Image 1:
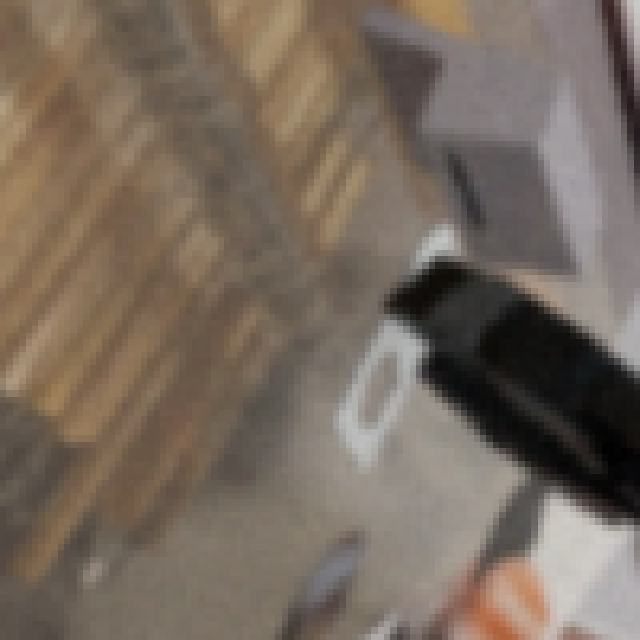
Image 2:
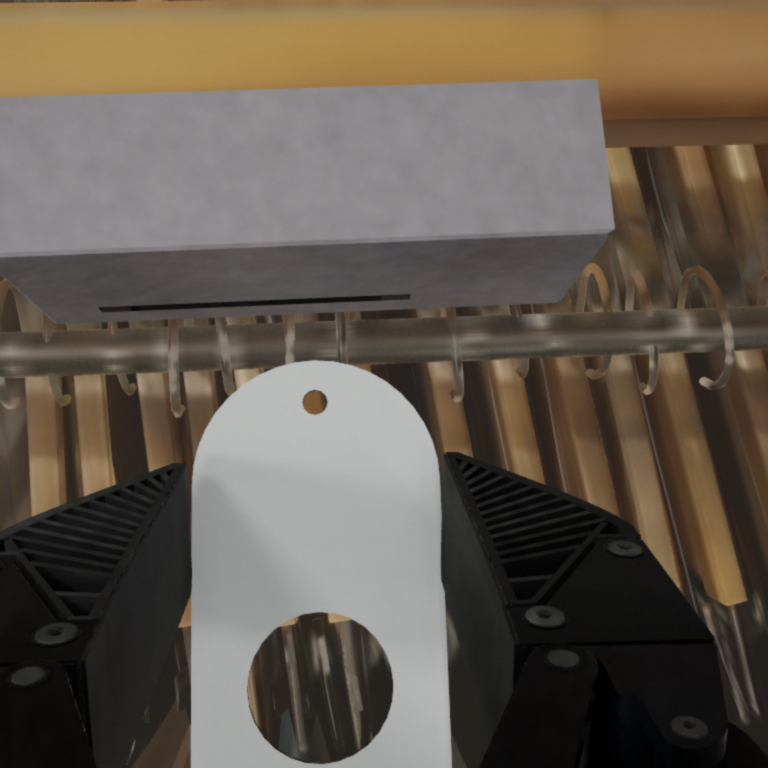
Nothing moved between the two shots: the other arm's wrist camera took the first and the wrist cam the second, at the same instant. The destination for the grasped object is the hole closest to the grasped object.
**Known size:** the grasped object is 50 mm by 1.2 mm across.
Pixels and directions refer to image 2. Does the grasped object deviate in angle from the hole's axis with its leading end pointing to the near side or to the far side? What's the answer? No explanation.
near side
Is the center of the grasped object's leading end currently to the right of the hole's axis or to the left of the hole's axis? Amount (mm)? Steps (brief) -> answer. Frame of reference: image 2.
Leading end at (314, 360), hole at (256, 303)
Gap along the axis ≈ 12.0 mm
Pushed straight in, it lands at (311, 305)
Its miss has a component of 55.3 px right
Scale that way ≈ 4.84 px/mm
Offset = 55.3 / 4.84 = 11.4 mm
Final answer: right, 11.4 mm
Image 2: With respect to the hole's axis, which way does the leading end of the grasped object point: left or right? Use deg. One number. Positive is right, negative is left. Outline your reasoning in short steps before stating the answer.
Leading end at (314, 360)
50 mm back along its center line: (319, 608)
If it were straight, that would be at (324, 609)
The difference has a component of 5.4 px left
At about 5.1 px/mm, that's 5.4 / 5.1 = 1.1 mm
Its tail end leans asin(1.1 / 50) = 1° that way, so its leading end points right
Final answer: +1
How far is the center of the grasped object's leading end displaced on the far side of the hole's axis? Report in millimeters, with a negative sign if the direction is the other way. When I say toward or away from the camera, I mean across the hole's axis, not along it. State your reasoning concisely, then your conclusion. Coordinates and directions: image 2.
Image 2: leading end at (314, 360), hole at (256, 303)
Image 1: leading end at (451, 233), hole at (465, 191)
Let g be the gap along the axis, d the offset away from image 2's camera, and s the offset to the right in image 2
s ≈ 11.4 mm
In image 2 it looks 12.1 mm out along the axis: 0.95 g + 0.3 d - 0.01 s = 12.1
In image 1 it looks 0.8 mm across the axis (right is positive): -0.97 d + 0.26 s = 0.8
Solving: g = 12.2 mm, d = 2.2 mm
Final answer: +2.2
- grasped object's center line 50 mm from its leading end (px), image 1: (394, 353)
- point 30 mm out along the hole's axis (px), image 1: (436, 265)
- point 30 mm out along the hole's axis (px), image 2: (260, 447)
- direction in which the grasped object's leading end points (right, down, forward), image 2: [-0.03, -0.99, 0.17]
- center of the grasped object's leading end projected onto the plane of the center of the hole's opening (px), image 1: (463, 204)
